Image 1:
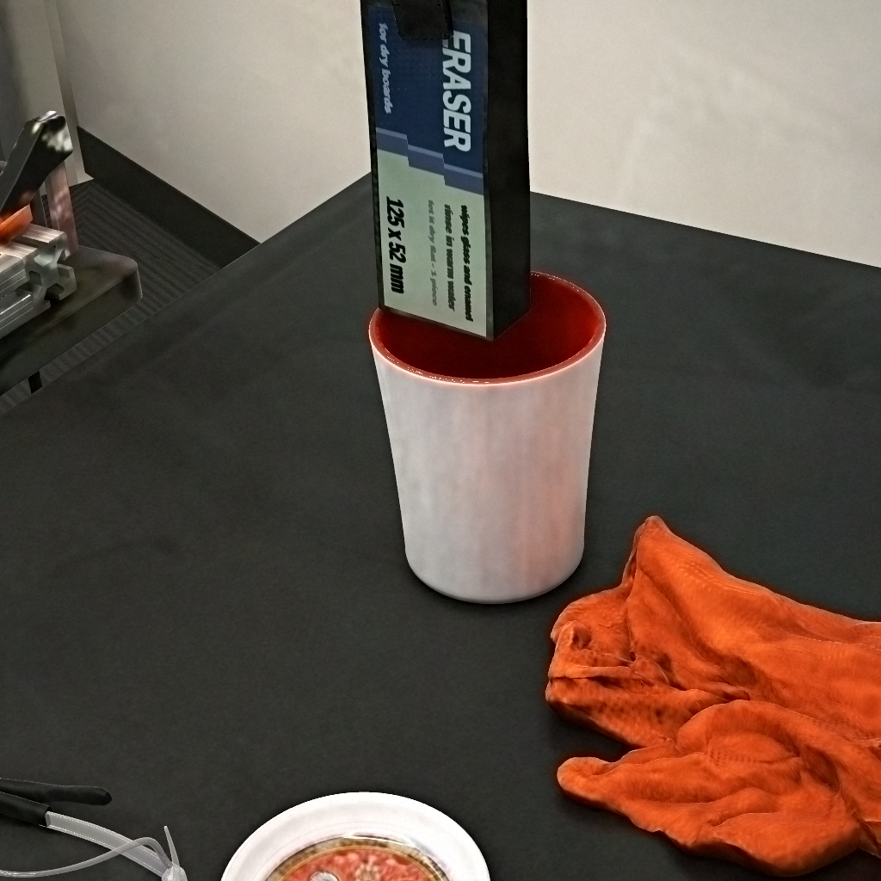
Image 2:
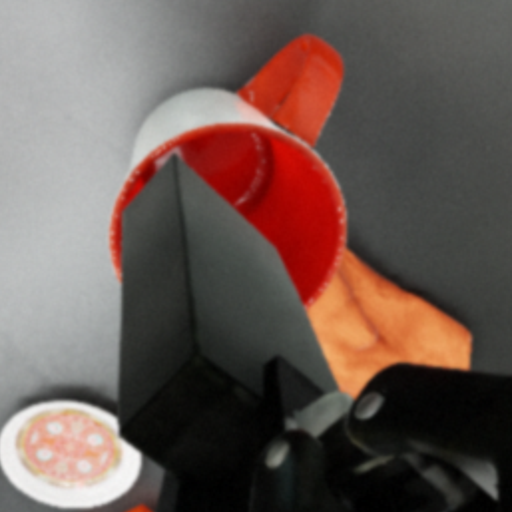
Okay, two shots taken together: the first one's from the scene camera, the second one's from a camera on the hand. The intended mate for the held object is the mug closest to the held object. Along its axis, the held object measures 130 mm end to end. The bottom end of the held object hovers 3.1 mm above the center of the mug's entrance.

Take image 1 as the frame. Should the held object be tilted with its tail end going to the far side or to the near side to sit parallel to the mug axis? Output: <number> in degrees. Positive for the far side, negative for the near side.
0
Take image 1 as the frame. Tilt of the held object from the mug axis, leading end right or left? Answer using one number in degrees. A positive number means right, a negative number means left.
0
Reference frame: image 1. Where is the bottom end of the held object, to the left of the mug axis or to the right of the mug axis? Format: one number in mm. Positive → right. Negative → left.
-12.5
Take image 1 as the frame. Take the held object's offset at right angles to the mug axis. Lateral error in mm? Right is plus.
-12.5 mm
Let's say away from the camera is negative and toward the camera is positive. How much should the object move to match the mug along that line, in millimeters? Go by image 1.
+4.5 mm
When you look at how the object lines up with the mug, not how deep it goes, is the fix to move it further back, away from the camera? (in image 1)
No
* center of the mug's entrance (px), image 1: (486, 321)
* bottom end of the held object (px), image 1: (453, 309)
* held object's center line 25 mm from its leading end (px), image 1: (451, 251)
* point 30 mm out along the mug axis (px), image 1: (484, 250)
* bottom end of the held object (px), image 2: (200, 228)
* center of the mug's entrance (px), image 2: (230, 240)
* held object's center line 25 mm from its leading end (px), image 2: (206, 256)
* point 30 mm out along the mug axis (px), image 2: (240, 275)
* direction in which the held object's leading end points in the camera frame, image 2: [-0.09, -0.22, 0.97]
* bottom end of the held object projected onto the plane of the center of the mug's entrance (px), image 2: (199, 225)
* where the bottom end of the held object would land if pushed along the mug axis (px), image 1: (453, 316)
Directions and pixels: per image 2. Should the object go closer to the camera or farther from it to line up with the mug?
Farther
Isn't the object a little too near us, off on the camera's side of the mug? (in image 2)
Yes
